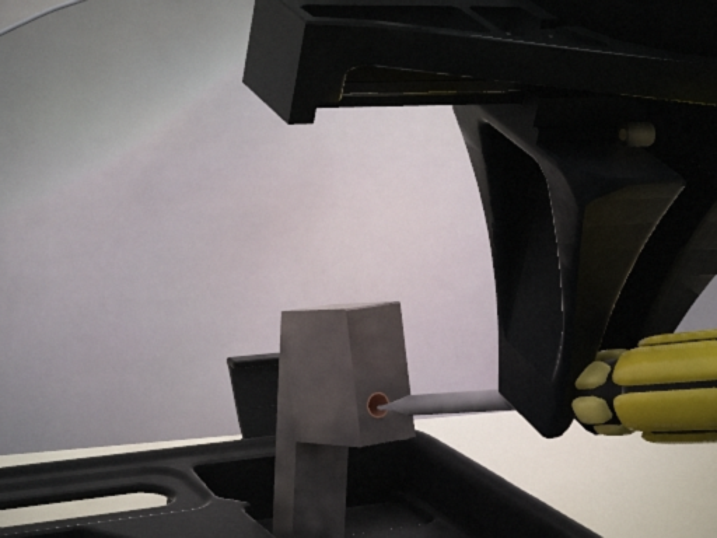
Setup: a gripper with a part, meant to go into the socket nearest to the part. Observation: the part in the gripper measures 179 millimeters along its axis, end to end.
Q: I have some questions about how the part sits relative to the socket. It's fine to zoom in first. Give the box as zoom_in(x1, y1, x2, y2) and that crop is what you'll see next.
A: zoom_in(310, 340, 460, 490)
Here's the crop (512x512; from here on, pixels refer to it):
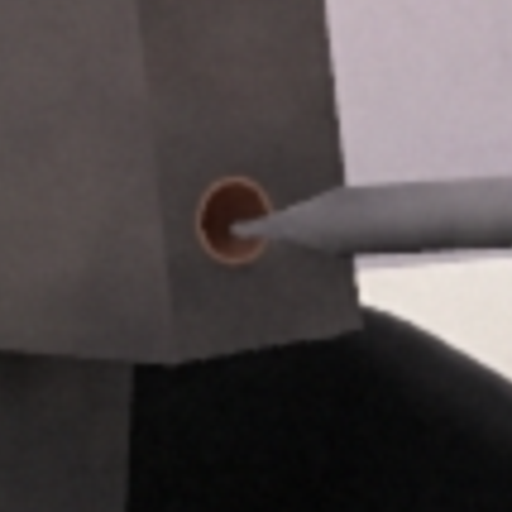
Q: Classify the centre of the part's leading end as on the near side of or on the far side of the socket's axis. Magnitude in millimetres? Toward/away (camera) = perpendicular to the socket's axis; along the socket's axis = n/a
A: near side, 1.9 mm
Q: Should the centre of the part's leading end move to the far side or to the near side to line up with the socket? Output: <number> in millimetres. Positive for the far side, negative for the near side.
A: +1.9
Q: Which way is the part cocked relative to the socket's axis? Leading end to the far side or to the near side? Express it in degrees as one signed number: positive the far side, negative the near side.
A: +1.3
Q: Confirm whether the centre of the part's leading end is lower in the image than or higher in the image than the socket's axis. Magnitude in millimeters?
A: lower, 0.4 mm
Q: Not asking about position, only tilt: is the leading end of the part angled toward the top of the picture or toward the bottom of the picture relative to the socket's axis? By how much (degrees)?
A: down, 3.2 degrees
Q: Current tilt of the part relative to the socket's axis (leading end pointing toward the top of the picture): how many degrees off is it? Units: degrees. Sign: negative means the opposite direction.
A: -3.2
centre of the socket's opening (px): [234, 220]
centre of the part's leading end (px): [261, 227]
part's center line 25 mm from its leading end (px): [437, 215]
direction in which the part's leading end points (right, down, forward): [-0.48, 0.09, 0.87]
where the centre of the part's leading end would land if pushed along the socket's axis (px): [212, 224]
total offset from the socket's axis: 1.9 mm
